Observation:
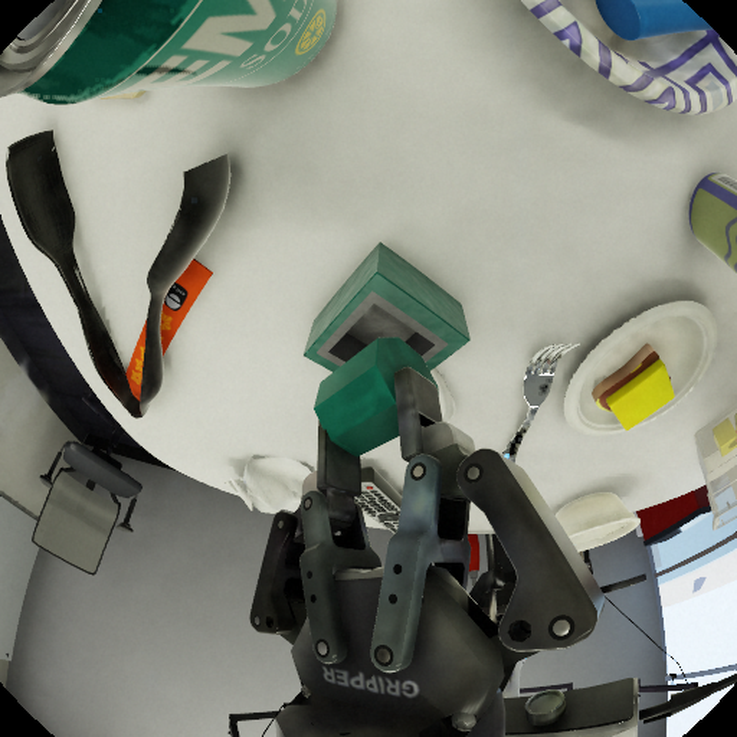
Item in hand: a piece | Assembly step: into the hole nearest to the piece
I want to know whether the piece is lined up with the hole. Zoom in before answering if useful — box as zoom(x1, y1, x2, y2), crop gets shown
zoom(280, 240, 500, 460)
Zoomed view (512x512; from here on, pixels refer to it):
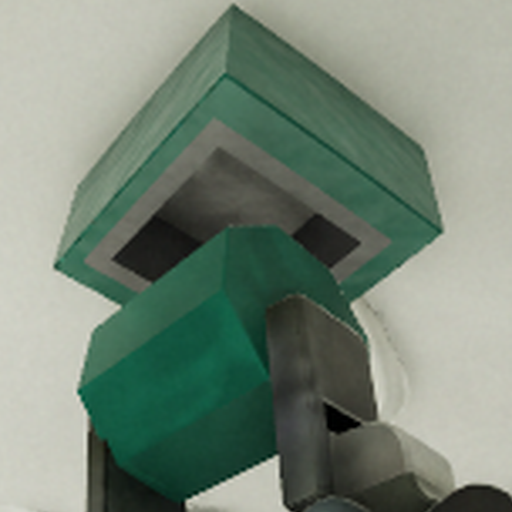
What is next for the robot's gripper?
Turn the piece 6° counterclockwise, as seen from its rear end. Then slide it straight in.
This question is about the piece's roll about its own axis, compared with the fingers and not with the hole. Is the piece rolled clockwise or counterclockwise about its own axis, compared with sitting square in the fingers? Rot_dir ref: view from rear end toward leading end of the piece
Counterclockwise
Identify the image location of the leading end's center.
(232, 296)
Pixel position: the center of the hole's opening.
(234, 251)
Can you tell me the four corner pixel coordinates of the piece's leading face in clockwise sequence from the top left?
(137, 317), (270, 218), (335, 274), (201, 361)
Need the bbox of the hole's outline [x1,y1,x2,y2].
[110, 146, 362, 336]
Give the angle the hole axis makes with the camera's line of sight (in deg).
42°
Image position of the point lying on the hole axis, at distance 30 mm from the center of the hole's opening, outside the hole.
(227, 353)
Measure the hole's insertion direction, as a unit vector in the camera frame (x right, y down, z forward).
[0.07, -0.71, 0.70]
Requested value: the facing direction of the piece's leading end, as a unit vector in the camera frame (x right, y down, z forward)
[0.09, -0.69, 0.72]
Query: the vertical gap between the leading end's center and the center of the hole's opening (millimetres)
14.5 mm
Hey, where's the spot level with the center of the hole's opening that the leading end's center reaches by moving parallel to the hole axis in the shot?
(235, 250)
